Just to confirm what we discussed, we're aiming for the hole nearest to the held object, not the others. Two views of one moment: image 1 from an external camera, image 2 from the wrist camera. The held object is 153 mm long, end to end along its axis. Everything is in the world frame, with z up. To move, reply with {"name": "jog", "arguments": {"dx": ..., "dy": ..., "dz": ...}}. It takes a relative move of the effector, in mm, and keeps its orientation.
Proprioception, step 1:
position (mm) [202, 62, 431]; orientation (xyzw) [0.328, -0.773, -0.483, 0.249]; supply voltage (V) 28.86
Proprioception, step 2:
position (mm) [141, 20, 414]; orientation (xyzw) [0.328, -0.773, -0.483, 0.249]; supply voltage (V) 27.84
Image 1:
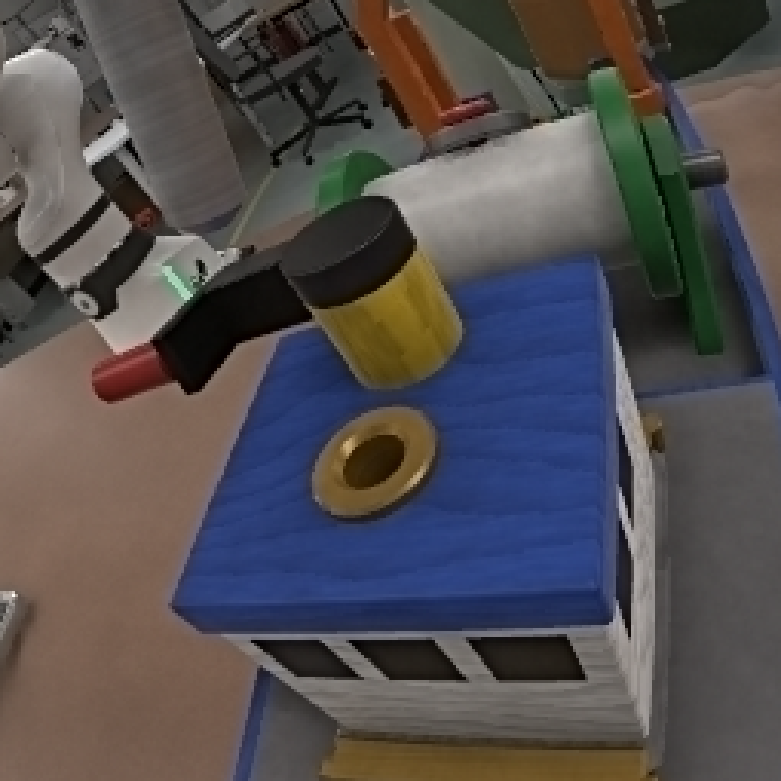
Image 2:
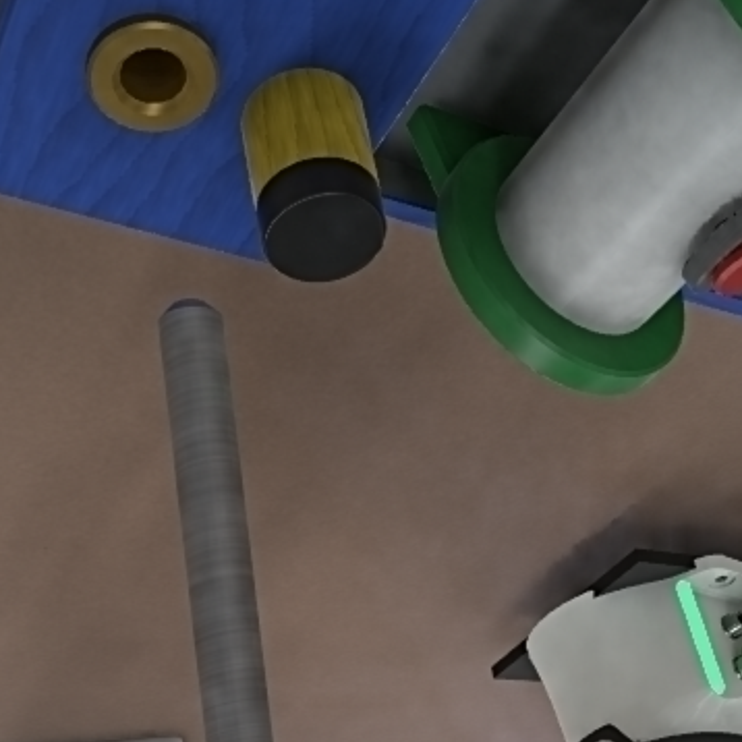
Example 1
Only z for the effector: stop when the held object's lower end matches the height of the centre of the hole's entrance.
{"name": "jog", "arguments": {"dx": 0, "dy": 0, "dz": -34}}
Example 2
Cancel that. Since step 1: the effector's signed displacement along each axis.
[-61, -42, -17]
